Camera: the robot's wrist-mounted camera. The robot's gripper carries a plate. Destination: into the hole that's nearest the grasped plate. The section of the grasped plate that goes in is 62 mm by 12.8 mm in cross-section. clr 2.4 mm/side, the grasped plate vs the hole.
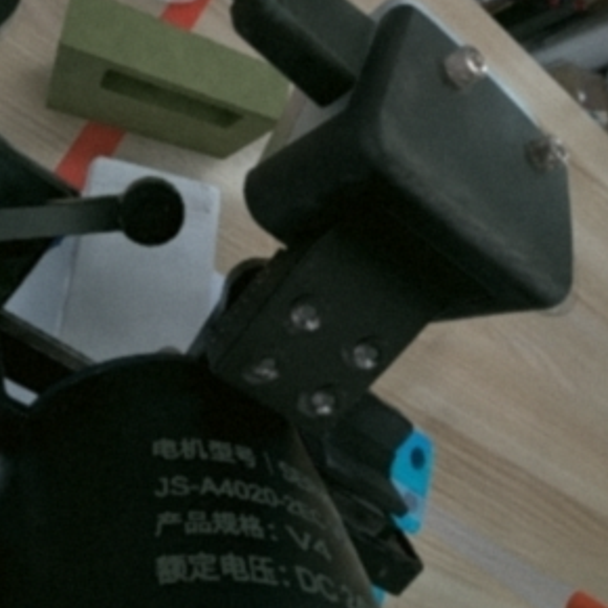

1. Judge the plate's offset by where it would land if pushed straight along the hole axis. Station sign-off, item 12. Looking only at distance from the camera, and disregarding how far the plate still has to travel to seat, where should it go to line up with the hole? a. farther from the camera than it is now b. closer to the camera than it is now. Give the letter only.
b

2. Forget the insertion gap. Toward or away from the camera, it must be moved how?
Toward the camera

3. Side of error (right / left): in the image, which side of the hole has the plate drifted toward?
Left

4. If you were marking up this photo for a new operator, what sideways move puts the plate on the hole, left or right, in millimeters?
Right, 1.8 mm
